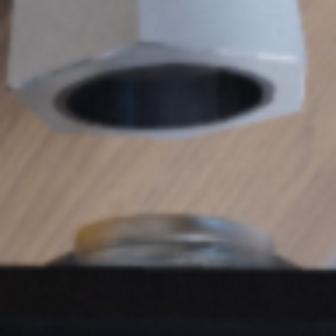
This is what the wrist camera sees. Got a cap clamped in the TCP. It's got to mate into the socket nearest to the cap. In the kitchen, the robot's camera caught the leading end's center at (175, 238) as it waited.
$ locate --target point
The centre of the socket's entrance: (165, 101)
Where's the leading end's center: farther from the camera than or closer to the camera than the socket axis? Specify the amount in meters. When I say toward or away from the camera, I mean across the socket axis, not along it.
Hard to tell from this view: somewhere between 0.0090 m closer and 0.0030 m farther. A closer look or another angle would help.

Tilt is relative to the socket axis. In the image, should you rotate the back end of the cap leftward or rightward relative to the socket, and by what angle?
Rightward, 4.2°

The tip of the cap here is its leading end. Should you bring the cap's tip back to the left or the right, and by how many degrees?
The left, 4.2°

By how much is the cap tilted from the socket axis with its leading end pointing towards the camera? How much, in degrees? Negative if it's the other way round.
-4.9

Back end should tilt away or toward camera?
away
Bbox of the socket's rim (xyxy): [66, 67, 263, 128]
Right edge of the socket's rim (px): (264, 96)
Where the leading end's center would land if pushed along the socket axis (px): (168, 98)
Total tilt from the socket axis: 6.5 degrees
